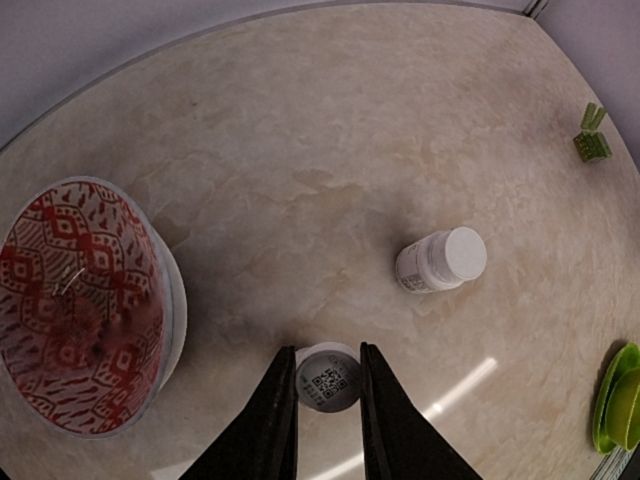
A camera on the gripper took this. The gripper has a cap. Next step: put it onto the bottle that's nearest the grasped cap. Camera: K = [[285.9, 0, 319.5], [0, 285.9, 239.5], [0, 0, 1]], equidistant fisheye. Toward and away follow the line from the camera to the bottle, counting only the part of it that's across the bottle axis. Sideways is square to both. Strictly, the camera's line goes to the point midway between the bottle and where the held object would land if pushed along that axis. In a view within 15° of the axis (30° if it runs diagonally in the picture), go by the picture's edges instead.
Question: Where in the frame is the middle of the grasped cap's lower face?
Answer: (330, 373)
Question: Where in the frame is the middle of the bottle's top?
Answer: (320, 390)
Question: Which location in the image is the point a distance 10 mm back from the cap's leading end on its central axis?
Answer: (329, 381)
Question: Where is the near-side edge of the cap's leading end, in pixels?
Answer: (313, 345)
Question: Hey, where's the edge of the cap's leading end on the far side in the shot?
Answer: (346, 399)
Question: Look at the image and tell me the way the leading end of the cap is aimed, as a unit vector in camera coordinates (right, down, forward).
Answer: [0.05, 0.15, 0.99]
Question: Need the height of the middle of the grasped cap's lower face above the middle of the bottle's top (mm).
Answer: 19.5 mm
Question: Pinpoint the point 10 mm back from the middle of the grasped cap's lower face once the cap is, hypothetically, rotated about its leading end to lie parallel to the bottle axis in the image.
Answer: (334, 379)
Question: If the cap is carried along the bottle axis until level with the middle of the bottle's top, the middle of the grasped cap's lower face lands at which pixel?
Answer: (322, 364)
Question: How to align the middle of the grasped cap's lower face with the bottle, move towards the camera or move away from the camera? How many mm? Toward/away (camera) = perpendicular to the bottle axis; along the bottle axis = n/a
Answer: away, 10.4 mm
